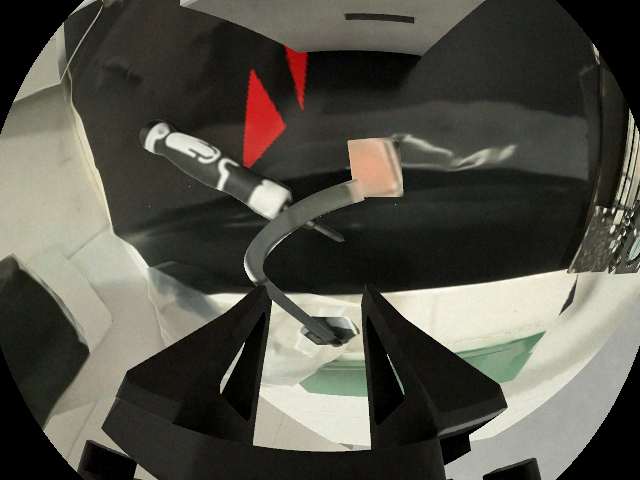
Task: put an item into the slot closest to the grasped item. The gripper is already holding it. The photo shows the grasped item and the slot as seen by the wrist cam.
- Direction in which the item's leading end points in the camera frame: [-0.02, -0.75, -0.67]
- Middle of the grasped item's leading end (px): (377, 137)
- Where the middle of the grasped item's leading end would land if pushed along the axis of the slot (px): (378, 22)
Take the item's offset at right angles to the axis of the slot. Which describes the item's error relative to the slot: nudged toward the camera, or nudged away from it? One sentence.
It's nudged away from the camera.
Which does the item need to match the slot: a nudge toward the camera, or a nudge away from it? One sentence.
It needs a nudge toward the camera.
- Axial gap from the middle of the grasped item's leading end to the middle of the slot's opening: 34 mm
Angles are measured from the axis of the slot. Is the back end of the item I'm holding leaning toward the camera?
No.
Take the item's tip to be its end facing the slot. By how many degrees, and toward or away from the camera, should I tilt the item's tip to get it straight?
7 degrees, away from the camera.
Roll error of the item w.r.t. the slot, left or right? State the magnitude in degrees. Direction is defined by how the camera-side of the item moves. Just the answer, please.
12° right
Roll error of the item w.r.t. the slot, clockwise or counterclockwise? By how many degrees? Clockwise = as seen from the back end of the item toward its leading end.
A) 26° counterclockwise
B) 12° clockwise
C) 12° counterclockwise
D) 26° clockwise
B
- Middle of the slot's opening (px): (380, 17)
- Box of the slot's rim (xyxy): [342, 13, 417, 23]
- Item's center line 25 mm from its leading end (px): (369, 210)
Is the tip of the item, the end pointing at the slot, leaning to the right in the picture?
Yes
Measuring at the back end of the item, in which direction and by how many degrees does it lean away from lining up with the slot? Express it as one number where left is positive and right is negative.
+2°
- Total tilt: 7°
